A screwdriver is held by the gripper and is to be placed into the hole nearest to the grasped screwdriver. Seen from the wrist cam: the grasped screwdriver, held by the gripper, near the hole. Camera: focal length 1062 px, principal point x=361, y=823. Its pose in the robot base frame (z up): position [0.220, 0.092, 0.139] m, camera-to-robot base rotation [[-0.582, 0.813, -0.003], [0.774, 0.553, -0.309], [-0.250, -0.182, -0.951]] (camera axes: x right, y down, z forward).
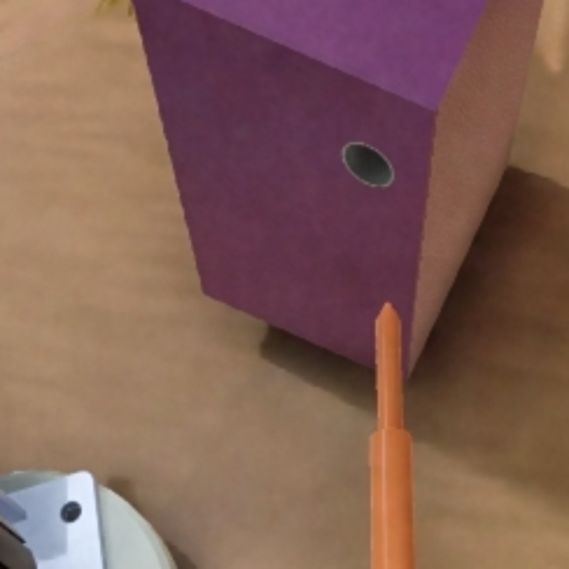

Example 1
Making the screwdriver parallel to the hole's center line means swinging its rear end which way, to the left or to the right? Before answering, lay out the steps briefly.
Leading end at x=387, y=304
20 mm back along its center line: x=391, y=483
If it were straight, that would be at x=310, y=469
The difference has a component of 78.1 px to the right
At about 9.54 px/mm, that's 78.1 / 9.54 = 8.2 mm
Its rear end leans asin(8.2 / 20) = 24° that way, so its leading end points to the left
So: left
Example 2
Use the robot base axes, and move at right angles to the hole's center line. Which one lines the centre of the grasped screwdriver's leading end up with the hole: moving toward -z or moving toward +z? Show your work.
Move to the right ≈ -8.1 mm, along [-0.18, 0.85, -0.50]
Move further from the camera ≈ 0.7 mm, along [0.10, -0.49, -0.86]
z: -8.1 × -0.5 + 0.7 × -0.86 = 3.4 mm
So: +z
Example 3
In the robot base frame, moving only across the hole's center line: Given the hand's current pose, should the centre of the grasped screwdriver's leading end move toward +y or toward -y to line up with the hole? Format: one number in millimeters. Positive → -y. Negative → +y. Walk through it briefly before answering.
Move to the right ≈ -8.1 mm, along [-0.18, 0.85, -0.50]
Move further from the camera ≈ 0.7 mm, along [0.10, -0.49, -0.86]
y: -8.1 × 0.85 + 0.7 × -0.49 = -7.2 mm
So: 7.2
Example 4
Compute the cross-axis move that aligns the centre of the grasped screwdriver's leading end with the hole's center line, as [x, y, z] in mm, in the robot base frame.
[1.5, -7.2, 3.5]
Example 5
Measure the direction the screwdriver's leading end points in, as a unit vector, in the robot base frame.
[-0.80, -0.60, 0.09]
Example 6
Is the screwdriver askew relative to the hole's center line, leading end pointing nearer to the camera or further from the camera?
further
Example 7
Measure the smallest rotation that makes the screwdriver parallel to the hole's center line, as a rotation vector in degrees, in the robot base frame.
[1, -5, -25]
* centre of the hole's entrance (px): x=367, y=165
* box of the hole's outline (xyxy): [344, 144, 391, 185]
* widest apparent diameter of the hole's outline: 55 px
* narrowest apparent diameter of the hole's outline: 32 px
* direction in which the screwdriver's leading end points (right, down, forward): [-0.02, -0.99, 0.10]
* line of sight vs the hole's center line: 58 degrees
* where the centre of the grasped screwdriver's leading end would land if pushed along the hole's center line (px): x=435, y=202
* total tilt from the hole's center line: 25 degrees
